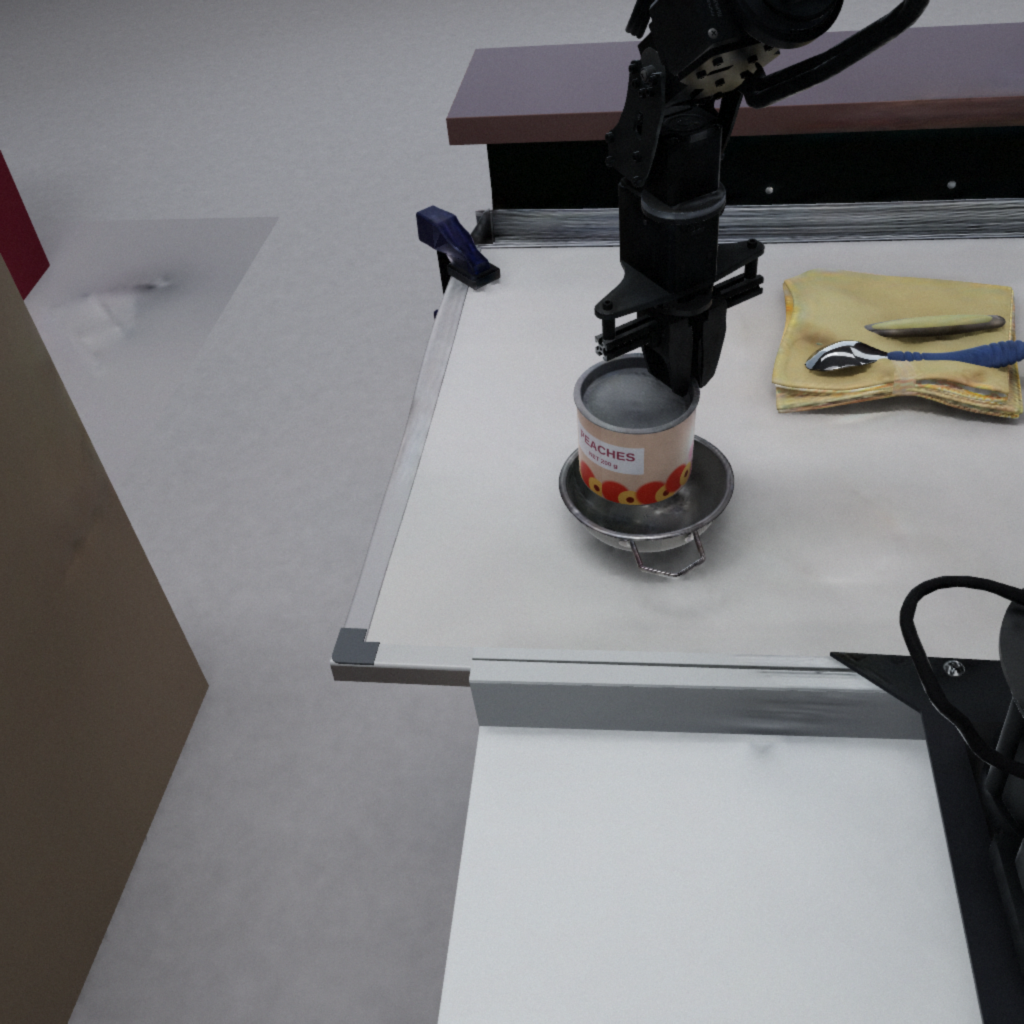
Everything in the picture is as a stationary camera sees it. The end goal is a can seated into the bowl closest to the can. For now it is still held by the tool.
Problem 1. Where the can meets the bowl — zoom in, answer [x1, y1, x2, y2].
[460, 290, 790, 620]
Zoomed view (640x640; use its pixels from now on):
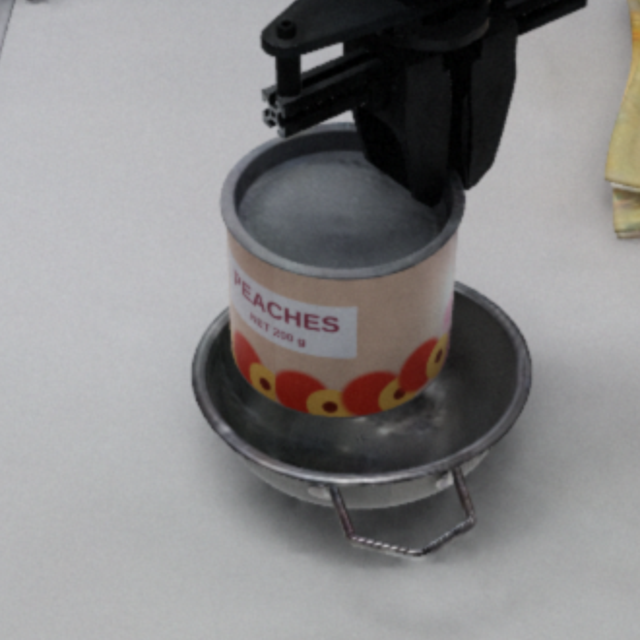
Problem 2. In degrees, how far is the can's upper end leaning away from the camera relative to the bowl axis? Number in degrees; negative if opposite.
-4
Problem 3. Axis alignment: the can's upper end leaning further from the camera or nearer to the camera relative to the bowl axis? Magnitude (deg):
4° nearer
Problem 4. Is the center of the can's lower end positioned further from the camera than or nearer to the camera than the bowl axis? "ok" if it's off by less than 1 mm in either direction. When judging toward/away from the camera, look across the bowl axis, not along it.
further
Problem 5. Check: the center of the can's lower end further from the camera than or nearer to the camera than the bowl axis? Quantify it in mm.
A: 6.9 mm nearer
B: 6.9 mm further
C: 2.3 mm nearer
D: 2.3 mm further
B
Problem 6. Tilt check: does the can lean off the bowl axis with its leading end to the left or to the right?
left
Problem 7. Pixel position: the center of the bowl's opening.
[360, 366]
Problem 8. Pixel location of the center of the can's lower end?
[339, 341]
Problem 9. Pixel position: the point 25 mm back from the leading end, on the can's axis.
[341, 278]
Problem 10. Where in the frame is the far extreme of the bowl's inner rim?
[358, 269]
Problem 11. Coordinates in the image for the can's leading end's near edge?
[339, 420]
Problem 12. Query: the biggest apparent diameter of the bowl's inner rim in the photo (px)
307
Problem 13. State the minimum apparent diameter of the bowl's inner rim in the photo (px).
202
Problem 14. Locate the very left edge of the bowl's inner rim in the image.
[204, 368]
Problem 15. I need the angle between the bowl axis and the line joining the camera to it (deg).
49
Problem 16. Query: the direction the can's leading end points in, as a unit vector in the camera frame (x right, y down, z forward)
[0.07, 0.69, 0.72]
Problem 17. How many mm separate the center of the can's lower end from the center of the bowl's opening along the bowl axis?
3.6 mm
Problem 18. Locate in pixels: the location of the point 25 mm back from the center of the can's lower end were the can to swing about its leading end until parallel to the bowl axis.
[338, 274]
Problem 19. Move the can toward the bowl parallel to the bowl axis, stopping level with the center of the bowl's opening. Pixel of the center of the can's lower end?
[339, 351]
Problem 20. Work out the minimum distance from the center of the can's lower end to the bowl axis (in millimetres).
9.1
